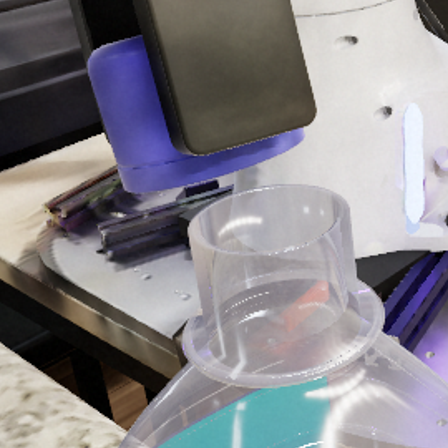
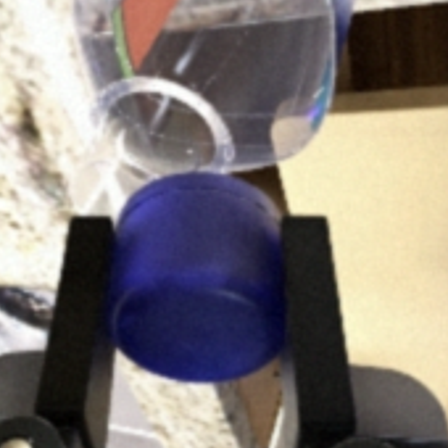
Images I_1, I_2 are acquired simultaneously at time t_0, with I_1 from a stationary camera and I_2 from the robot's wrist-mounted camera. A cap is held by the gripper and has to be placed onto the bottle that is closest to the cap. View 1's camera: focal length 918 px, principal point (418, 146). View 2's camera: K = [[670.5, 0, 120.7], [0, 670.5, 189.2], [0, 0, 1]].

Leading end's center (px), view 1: (216, 162)
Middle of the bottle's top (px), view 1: (269, 217)
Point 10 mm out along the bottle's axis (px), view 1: (261, 159)
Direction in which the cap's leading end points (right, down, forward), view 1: [0.25, 0.95, 0.20]
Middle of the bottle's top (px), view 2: (126, 203)
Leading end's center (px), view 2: (199, 234)
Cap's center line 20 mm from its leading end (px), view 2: (196, 322)
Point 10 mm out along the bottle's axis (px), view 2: (108, 240)
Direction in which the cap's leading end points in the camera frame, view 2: [0.10, -0.67, 0.73]
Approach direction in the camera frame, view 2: [0.35, -0.68, 0.64]
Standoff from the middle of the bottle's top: 5 mm
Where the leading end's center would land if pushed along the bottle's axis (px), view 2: (206, 215)
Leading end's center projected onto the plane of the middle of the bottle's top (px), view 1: (221, 188)
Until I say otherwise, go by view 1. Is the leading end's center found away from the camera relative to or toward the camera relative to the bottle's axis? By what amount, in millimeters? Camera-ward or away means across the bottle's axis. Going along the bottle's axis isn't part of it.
Away, 15 mm
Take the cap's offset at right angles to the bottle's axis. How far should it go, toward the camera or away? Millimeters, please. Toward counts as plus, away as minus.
+15 mm
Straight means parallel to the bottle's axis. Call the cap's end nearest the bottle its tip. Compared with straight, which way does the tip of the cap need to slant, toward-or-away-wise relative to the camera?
Away from the camera
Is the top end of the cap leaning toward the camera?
No
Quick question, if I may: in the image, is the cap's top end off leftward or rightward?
It is off 8° leftward.
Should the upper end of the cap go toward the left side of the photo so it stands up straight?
No
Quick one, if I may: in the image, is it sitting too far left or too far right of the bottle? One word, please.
left
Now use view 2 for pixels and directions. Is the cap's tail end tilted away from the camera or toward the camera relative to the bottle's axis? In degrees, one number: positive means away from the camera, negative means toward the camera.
-8
